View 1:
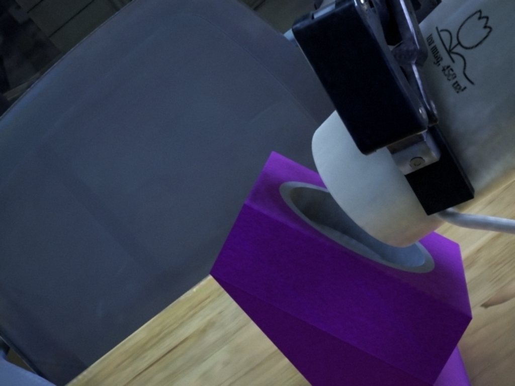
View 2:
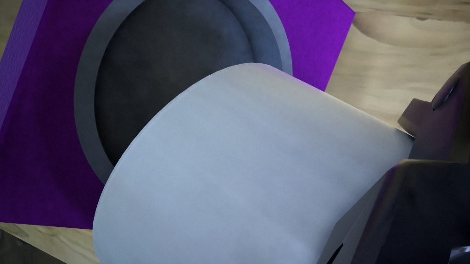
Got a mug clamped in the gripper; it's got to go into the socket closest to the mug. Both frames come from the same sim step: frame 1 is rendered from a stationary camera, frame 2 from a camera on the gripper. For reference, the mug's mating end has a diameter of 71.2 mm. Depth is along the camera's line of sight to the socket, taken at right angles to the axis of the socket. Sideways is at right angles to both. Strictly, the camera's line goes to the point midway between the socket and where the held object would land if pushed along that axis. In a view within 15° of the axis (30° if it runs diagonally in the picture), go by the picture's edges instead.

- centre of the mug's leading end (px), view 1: [364, 187]
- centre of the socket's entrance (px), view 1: [357, 225]
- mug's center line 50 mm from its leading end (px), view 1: [444, 120]
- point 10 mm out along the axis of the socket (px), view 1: [366, 207]
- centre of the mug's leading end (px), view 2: [204, 171]
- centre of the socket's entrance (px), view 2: [204, 99]
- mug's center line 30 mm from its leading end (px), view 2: [286, 245]
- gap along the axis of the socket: 23.1 mm
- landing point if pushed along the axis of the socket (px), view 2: [165, 147]
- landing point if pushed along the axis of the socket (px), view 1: [341, 229]
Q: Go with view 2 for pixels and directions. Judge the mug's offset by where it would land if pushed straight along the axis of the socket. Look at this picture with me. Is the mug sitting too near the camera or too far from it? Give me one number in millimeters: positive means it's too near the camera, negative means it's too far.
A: +5.3 mm
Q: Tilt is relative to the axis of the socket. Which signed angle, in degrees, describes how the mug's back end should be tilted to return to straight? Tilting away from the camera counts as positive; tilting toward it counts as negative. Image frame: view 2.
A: -21°
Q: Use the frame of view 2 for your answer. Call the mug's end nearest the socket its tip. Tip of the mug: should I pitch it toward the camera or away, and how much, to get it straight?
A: Away, 21°
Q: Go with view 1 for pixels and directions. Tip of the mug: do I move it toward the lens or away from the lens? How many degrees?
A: Toward the lens, 13°
